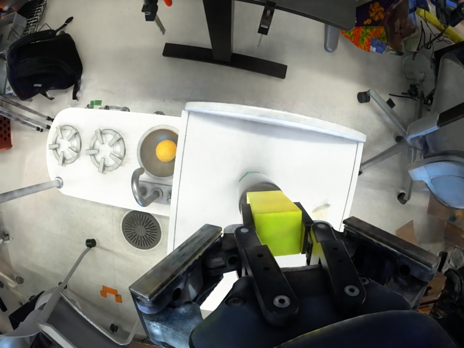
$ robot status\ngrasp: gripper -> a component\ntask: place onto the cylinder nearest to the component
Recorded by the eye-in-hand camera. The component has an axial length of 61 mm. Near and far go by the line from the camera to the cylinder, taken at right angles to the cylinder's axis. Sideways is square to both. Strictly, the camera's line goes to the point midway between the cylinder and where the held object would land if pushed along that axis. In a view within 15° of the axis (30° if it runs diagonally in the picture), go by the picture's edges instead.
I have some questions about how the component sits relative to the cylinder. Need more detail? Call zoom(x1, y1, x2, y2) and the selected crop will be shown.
zoom(210, 150, 320, 260)
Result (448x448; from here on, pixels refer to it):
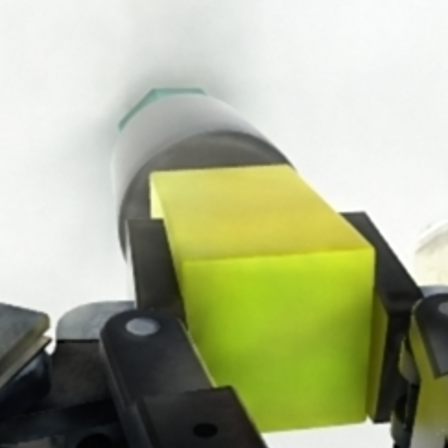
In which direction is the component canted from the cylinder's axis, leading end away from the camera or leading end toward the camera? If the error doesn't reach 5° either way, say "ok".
ok
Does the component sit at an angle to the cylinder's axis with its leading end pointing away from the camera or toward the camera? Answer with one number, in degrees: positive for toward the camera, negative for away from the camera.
-0.3
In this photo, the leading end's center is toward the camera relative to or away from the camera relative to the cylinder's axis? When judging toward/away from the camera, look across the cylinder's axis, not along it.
toward
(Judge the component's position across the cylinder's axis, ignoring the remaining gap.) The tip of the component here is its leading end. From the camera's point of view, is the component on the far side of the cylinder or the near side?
The near side
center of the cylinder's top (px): (217, 228)
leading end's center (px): (221, 236)
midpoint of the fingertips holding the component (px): (245, 265)
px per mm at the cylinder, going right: 4.5
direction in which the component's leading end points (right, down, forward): [-0.02, -0.14, 0.99]
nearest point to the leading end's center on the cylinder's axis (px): (225, 244)
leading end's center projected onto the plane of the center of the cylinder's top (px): (213, 220)
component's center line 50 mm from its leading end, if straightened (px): (265, 324)
